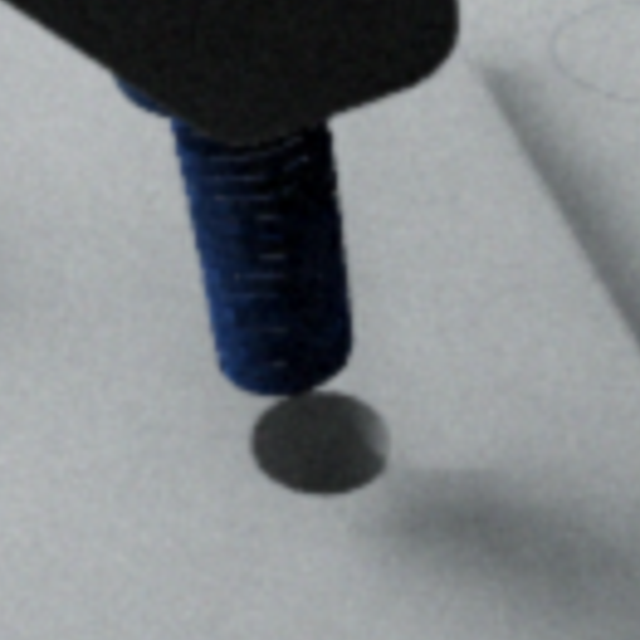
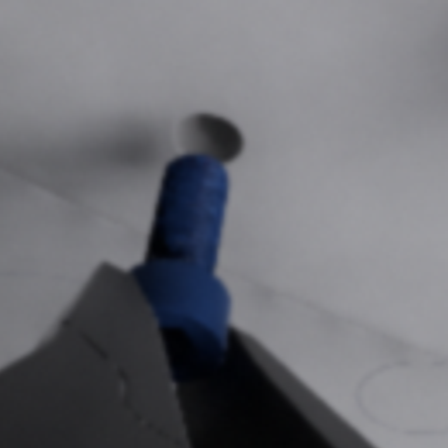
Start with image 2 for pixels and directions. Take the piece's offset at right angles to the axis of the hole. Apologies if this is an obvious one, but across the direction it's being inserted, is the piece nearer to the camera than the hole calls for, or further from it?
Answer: nearer
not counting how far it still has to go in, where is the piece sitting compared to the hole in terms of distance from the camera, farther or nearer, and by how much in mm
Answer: nearer, 2.5 mm
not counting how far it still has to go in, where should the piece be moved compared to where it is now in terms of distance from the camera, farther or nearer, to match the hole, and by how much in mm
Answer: farther, 2.5 mm
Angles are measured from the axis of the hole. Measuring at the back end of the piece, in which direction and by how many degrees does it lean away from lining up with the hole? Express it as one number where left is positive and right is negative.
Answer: -2.1°
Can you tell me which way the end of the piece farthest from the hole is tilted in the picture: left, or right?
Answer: Right
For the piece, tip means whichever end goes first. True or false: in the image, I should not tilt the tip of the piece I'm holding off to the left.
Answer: True
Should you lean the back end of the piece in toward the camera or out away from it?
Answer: away
